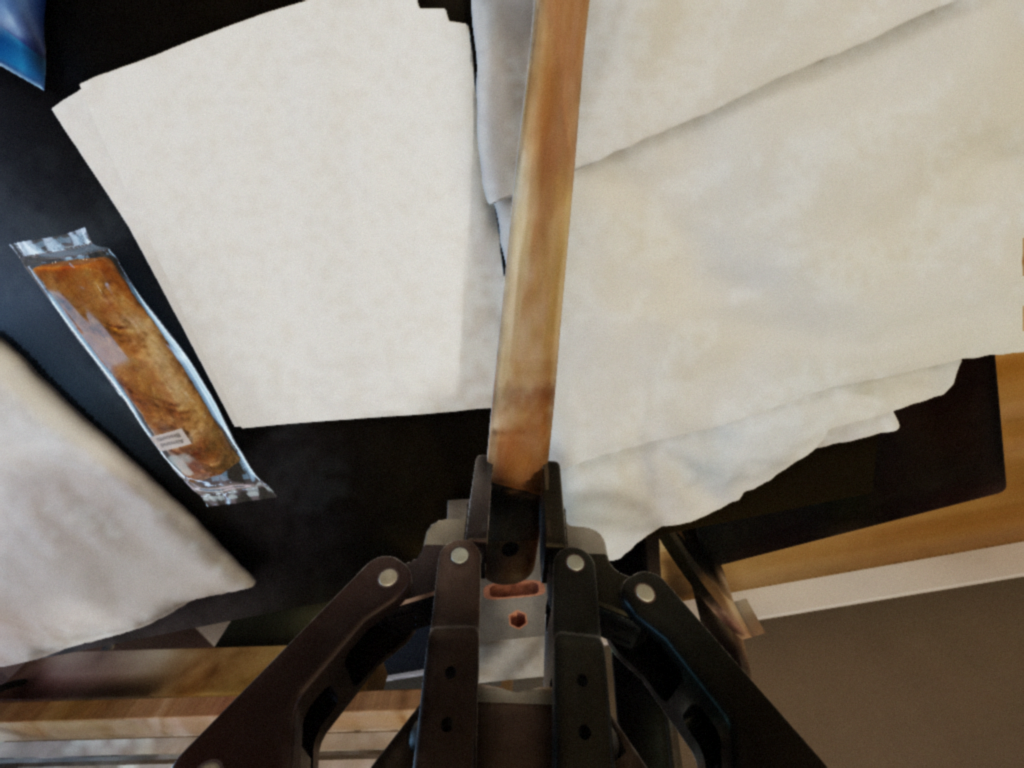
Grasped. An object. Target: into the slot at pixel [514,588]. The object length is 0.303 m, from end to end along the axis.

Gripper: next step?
Tilt the object's rear end 3° left and 2° toward the camera, pivoting on its leading end. Shift the object 3.6 mm right and 13.2 mm away from the camera. Then slide it straight in.
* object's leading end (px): (506, 578)
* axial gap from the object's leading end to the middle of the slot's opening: 24.2 mm
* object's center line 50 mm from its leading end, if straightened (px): (507, 487)
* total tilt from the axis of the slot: 4°
